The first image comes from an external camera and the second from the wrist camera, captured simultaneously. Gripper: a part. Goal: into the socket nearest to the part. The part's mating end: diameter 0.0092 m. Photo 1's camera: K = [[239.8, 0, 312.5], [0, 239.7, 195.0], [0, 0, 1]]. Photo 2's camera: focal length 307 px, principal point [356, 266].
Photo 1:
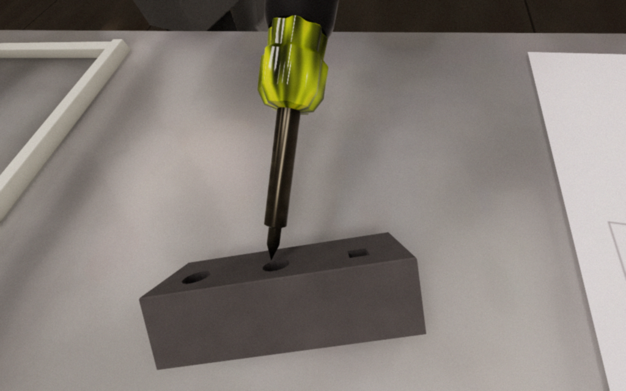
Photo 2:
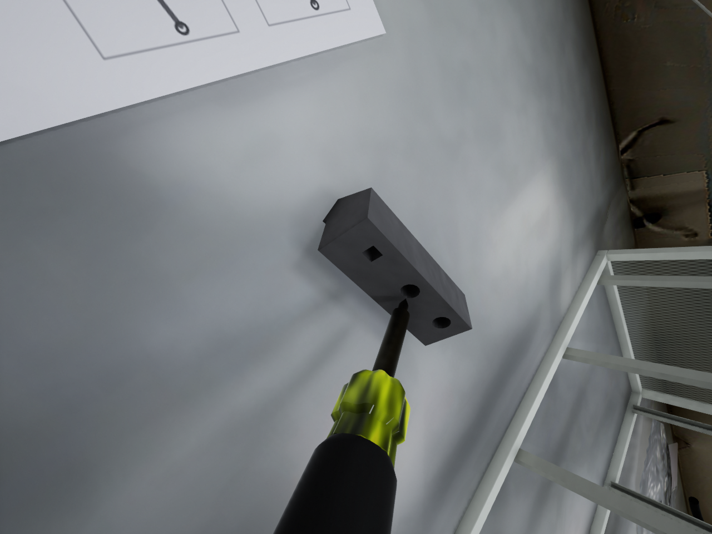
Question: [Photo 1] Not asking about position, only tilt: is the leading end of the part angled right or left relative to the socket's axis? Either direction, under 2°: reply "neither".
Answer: Left
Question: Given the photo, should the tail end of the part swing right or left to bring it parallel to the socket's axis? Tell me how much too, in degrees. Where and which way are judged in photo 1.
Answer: 17° left
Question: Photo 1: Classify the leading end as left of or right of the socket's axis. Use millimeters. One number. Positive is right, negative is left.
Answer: -1.6
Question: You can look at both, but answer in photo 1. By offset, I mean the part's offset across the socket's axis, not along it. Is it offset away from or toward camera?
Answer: Away
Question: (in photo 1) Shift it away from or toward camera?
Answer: Toward
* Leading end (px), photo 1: [271, 260]
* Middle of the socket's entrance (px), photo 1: [276, 265]
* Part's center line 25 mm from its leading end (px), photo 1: [278, 200]
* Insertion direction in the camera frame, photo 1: [0.16, 0.98, 0.11]
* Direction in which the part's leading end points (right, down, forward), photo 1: [-0.13, 0.99, 0.09]
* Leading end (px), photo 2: [405, 298]
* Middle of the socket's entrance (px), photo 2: [409, 291]
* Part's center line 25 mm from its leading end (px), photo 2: [397, 327]
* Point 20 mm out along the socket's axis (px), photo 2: [411, 321]
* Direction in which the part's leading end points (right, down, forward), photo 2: [0.30, -0.47, 0.83]
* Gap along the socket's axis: 0.5 mm
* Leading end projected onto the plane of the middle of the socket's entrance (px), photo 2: [405, 297]
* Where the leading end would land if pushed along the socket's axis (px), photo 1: [271, 261]
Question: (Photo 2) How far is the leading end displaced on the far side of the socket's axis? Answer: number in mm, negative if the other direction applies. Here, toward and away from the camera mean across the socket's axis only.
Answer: 4.9
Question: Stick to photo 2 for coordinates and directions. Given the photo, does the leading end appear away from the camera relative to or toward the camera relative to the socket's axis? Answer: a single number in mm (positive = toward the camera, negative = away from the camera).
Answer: -4.9
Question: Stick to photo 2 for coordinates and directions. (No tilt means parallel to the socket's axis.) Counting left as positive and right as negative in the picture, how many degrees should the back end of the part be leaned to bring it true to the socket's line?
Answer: -10°
